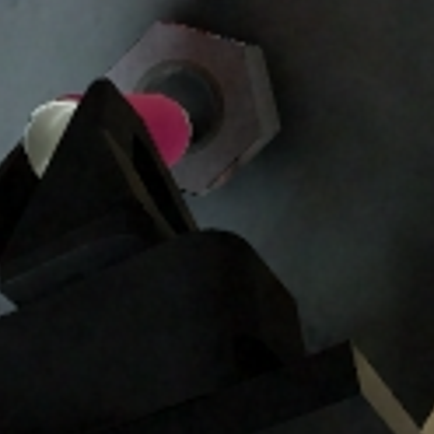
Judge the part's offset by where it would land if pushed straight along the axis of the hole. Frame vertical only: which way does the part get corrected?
Toward the top
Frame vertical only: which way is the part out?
Toward the bottom
